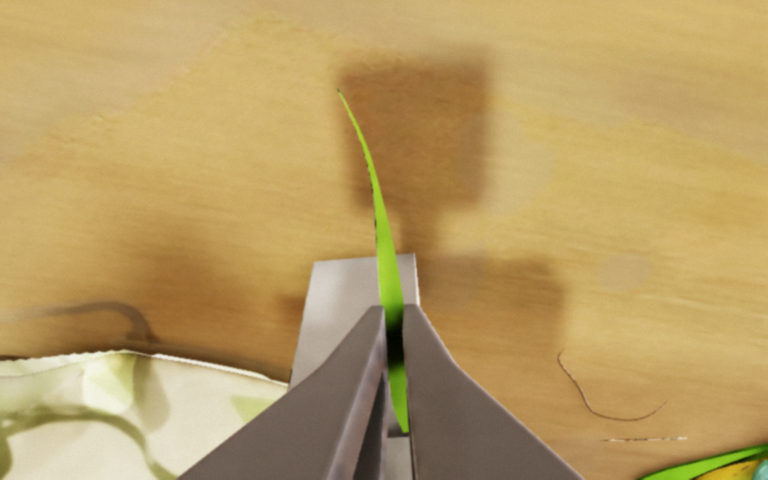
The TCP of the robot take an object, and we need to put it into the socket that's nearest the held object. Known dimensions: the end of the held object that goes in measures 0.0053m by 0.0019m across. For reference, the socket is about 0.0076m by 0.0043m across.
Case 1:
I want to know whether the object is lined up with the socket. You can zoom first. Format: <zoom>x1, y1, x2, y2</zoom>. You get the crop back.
<zoom>350, 320, 490, 460</zoom>
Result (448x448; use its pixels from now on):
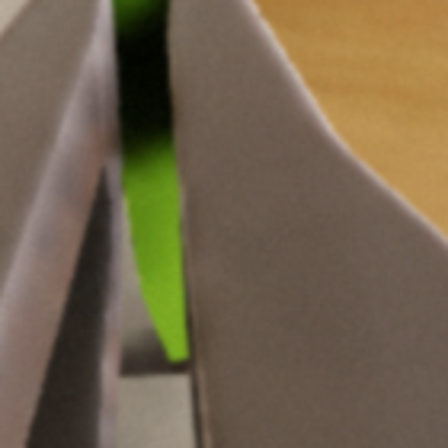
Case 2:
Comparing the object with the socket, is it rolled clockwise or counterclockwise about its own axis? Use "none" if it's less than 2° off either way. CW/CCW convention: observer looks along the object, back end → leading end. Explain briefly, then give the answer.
Across its leading end, its midline runs from (164,353) to (198,346)
Matched to the socket, that would run from (164,350) to (199,348)
So it's rolled about 11° counterclockwise
Answer: Counterclockwise
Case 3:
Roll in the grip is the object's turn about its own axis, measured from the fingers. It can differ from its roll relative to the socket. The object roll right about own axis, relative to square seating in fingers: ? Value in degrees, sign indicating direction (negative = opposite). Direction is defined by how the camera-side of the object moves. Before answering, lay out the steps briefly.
Across its leading end, its midline runs from (164,353) to (198,346)
Square in the fingers, that would run from (164,350) to (199,348)
So it's rolled about 11° right
Answer: 11
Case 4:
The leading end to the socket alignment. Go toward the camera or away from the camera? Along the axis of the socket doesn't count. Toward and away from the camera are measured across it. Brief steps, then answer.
Leading end at (181,349), socket at (147,351)
Gap along the axis ≈ 2.5 mm
Pushed straight in, it lands at (184,369)
Its miss has a component of 23.5 px toward the camera
Scale that way ≈ 11.31 px/mm
Offset = 23.5 / 11.31 = 2.1 mm
Answer: Away
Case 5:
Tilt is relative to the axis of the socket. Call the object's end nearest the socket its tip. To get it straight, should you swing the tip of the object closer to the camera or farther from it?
farther
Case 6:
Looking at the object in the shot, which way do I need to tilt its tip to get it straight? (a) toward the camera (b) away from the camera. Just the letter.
b
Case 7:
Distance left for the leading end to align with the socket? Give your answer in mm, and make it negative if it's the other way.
2.6
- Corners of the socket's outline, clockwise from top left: (100,330), (195,325), (196,373), (99,378)
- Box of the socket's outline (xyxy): [99, 325, 196, 378]
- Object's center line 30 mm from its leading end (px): (136,25)
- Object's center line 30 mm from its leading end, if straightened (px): (139,79)
